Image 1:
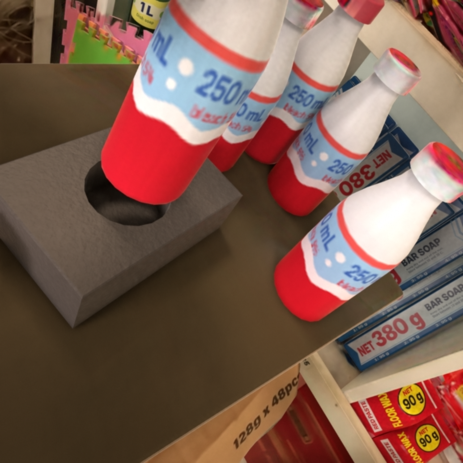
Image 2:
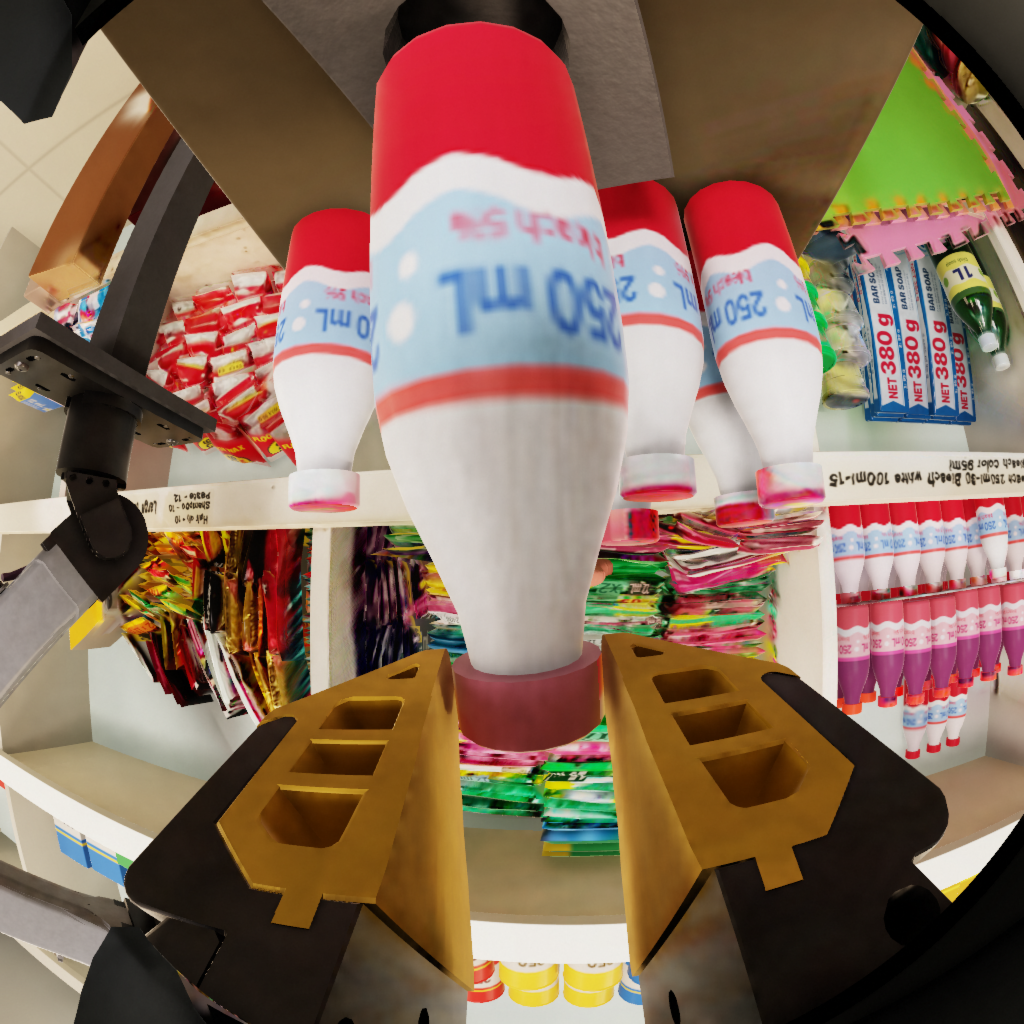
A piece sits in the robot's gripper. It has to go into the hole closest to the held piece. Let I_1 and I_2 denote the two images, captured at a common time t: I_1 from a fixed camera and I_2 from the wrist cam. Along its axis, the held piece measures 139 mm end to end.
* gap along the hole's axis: 12.7 mm
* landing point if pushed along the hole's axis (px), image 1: (137, 189)
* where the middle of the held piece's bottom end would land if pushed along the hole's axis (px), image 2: (476, 66)
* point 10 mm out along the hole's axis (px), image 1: (134, 177)
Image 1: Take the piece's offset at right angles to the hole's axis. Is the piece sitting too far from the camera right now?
Yes
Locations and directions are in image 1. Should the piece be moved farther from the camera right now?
No
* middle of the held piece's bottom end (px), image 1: (142, 174)
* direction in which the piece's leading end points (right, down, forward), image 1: [-0.52, 0.61, 0.60]
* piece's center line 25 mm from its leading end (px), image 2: (480, 160)
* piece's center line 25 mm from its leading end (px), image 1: (162, 138)
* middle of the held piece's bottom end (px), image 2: (474, 88)
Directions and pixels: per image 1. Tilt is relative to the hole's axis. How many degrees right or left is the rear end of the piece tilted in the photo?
6.5° right.
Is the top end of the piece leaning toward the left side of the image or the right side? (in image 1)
Right side
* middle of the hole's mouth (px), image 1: (130, 189)
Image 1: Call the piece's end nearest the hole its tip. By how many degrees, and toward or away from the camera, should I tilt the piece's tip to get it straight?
10.0 degrees, away from the camera.
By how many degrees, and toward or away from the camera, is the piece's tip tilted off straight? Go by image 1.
10.0 degrees, toward the camera.
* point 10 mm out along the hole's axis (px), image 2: (475, 71)
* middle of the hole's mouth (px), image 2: (476, 54)
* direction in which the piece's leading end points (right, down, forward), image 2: [-0.09, -1.00, 0.01]
